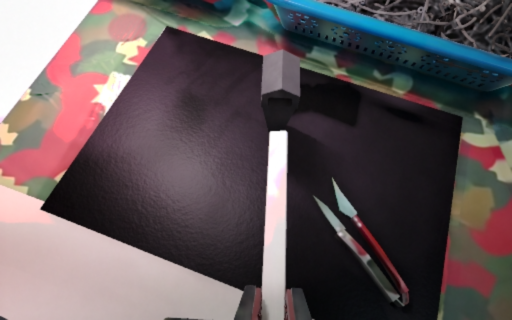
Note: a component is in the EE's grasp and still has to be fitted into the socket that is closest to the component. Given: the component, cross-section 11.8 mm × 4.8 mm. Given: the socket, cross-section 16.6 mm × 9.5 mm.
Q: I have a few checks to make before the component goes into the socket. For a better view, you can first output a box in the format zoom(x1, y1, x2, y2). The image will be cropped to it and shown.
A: zoom(180, 80, 330, 230)
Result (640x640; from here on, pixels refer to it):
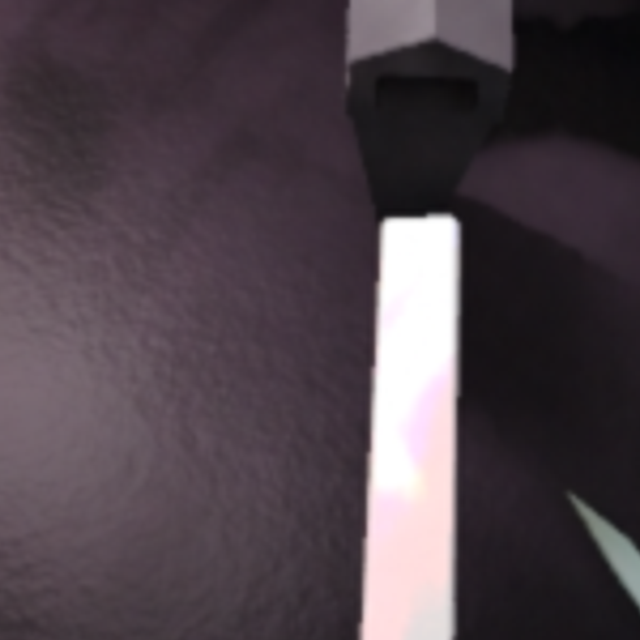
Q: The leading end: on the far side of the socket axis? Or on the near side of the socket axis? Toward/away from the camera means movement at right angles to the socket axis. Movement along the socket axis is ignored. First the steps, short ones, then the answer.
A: Leading end at [420, 224], socket at [426, 94]
Gap along the axis ≈ 21.1 mm
Pushed straight in, it lands at [423, 111]
Its miss has a component of 17.3 px to the far side
Scale that way ≈ 3.59 px/mm
Offset = 17.3 / 3.59 = 4.8 mm
So: Far side
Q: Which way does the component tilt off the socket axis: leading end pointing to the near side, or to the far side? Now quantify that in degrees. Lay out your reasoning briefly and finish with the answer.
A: Leading end at [420, 224]
50 mm back along its center line: [411, 506]
If it were straight, that would be at [413, 530]
The difference has a component of 18.9 px to the near side
At about 2.39 px/mm, that's 18.9 / 2.39 = 7.9 mm
Its rear end leans asin(7.9 / 50) = 9° that way, so its leading end points to the far side
So: Far side, 9°
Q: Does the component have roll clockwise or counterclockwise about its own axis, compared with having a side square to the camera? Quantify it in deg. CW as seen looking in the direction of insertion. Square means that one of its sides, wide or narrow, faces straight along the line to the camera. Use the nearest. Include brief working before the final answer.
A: Across its leading end, its midline runs from [383, 225] to [458, 223]
Square to the camera, that would run from [382, 223] to [458, 225]
So it's rolled about 5° counterclockwise
So: Counterclockwise, 5°
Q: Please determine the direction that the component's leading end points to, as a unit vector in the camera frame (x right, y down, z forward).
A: [0.06, -0.82, 0.57]
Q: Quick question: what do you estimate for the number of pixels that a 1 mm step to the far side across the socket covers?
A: 3.6
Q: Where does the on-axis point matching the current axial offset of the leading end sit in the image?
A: [423, 208]
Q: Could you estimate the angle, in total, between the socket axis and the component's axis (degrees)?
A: 9°
